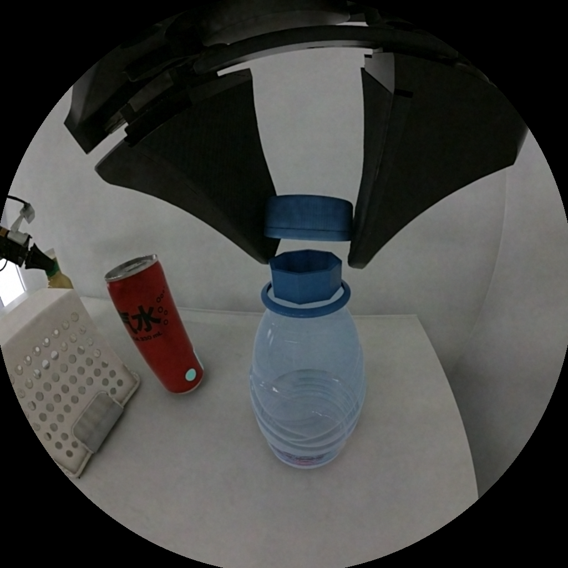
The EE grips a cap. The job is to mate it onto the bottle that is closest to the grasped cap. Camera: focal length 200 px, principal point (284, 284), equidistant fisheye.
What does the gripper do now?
Swing the cap's upper end 6° left and 9° closer to the camera, pivoting on its leading end. Move the cap 1.9 mm left and 5.9 mm closer to the camera. Then slide it straight on.
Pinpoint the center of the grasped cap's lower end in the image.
(308, 236)
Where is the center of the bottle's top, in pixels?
(304, 259)
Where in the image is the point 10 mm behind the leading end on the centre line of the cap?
(309, 208)
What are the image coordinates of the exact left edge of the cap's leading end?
(264, 235)
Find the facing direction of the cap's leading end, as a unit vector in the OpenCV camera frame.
[-0.03, 0.95, 0.31]
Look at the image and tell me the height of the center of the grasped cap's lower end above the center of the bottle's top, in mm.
6.5
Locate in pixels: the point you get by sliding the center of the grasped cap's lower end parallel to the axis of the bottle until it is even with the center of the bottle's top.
(309, 253)
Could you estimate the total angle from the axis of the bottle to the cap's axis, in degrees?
11
